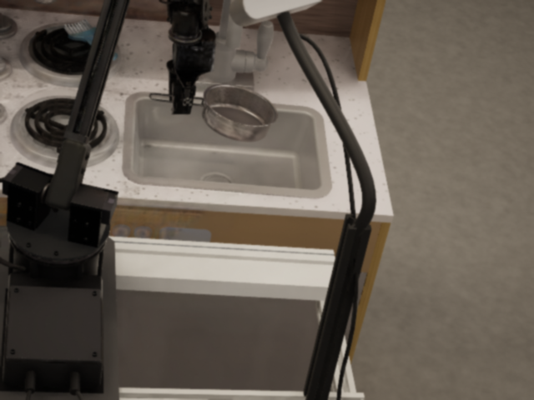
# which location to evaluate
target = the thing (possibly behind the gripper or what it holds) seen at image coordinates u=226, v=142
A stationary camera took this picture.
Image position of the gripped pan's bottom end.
x=234, y=124
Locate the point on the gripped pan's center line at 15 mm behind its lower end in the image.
x=237, y=114
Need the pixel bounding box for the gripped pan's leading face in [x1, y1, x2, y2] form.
[202, 106, 266, 143]
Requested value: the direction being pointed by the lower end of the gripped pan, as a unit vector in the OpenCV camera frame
[-0.29, 0.81, 0.51]
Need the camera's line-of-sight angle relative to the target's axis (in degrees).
52°
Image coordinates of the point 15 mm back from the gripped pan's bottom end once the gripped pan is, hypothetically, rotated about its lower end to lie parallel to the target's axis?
x=235, y=114
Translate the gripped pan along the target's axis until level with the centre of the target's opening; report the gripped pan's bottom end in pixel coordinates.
x=231, y=139
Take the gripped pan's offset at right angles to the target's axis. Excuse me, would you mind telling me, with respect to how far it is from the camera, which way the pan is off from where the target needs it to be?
Too far from the camera
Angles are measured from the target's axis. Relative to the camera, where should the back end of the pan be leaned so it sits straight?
Toward the camera
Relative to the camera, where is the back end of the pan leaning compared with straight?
Away from the camera
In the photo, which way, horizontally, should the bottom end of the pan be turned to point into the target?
Right
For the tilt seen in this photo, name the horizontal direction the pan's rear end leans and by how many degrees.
Right, 8°
